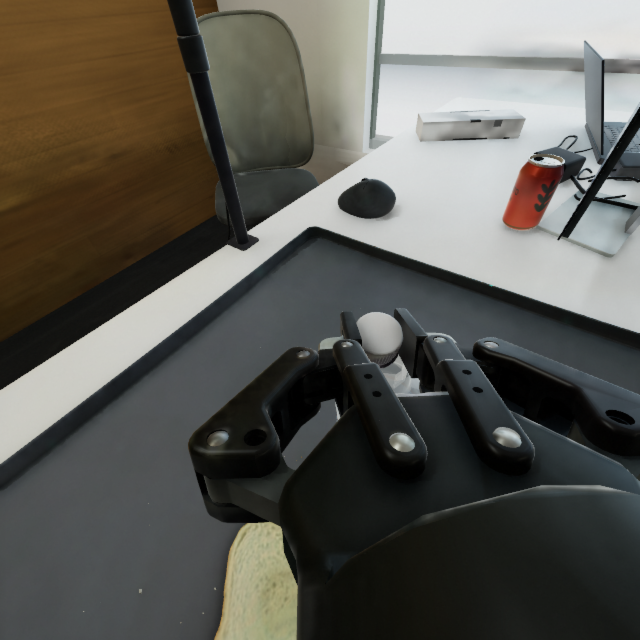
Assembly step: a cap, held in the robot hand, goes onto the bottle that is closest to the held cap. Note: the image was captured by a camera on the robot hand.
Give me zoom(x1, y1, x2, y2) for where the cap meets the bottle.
zoom(320, 300, 440, 420)
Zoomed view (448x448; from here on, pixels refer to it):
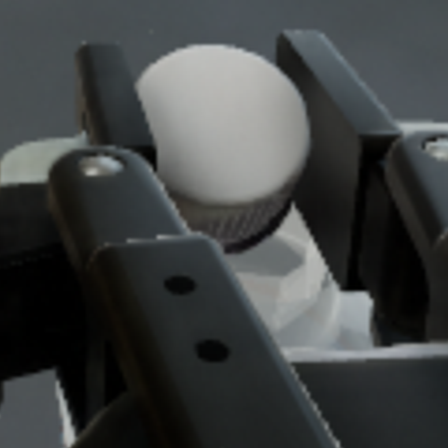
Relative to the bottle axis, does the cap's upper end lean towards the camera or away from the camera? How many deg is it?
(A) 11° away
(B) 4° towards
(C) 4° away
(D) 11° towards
D
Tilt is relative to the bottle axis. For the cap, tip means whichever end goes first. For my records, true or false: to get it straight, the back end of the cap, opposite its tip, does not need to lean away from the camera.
False
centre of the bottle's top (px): (260, 225)
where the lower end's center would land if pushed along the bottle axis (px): (198, 200)
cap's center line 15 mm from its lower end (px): (217, 125)
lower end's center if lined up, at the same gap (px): (265, 197)
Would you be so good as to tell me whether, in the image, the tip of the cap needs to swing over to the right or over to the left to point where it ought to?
It needs to swing 6° over to the right.
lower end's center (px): (201, 172)
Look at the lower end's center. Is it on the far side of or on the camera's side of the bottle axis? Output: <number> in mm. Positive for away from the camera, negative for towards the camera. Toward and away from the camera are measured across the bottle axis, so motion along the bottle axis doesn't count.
2.5
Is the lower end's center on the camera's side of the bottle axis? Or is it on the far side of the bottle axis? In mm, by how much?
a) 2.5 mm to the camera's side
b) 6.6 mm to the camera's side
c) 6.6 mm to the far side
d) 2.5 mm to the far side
d
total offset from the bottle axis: 10.0 mm
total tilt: 13°
